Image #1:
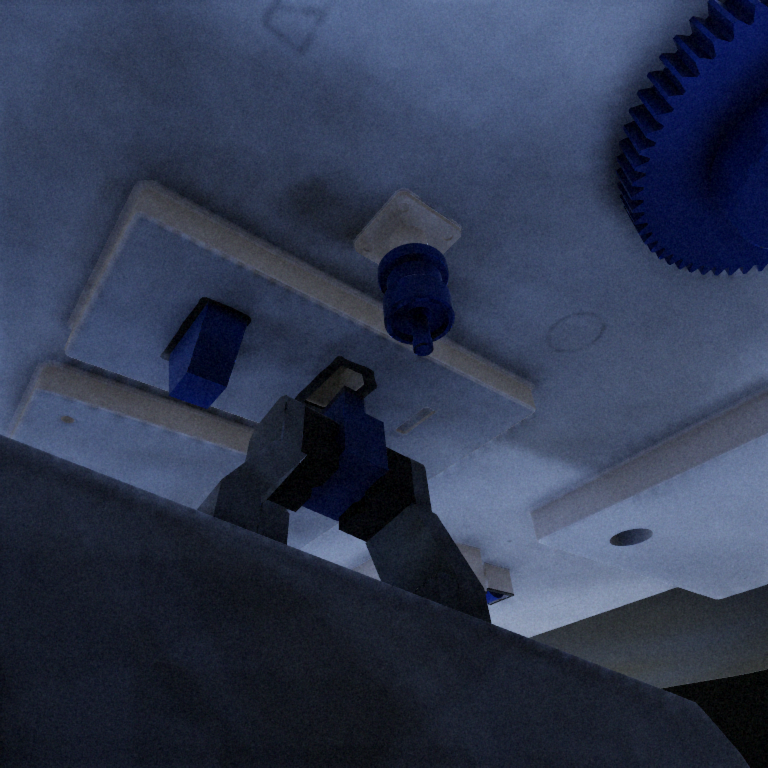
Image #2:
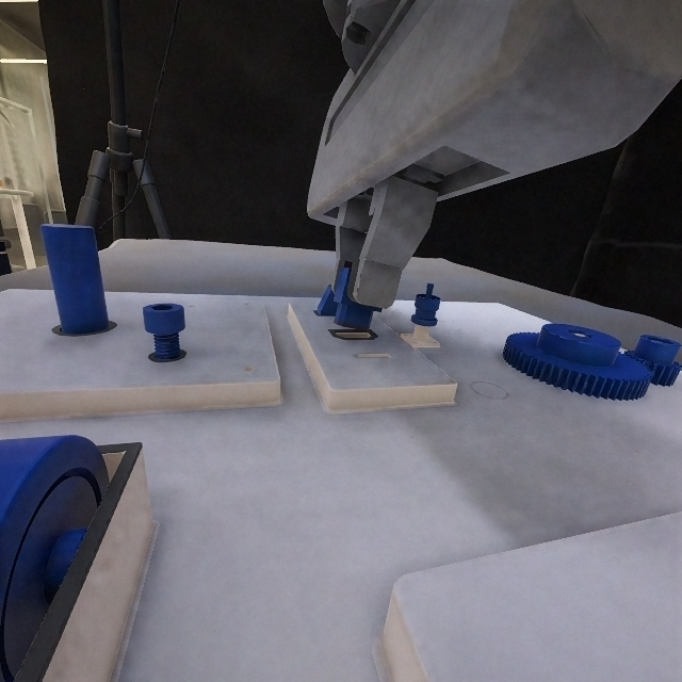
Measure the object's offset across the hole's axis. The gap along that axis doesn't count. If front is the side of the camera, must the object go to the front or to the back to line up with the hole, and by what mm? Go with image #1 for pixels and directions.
To the front, 3.5 mm.
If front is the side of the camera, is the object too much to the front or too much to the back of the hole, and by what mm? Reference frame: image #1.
Too much to the back, 3.5 mm.
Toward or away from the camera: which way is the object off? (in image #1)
Away from the camera
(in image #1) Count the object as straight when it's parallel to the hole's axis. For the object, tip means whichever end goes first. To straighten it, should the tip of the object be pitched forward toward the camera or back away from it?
The tip should be pitched forward toward the camera.
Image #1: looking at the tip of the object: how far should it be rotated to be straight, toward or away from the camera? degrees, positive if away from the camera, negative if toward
-13°
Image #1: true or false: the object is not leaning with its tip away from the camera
false
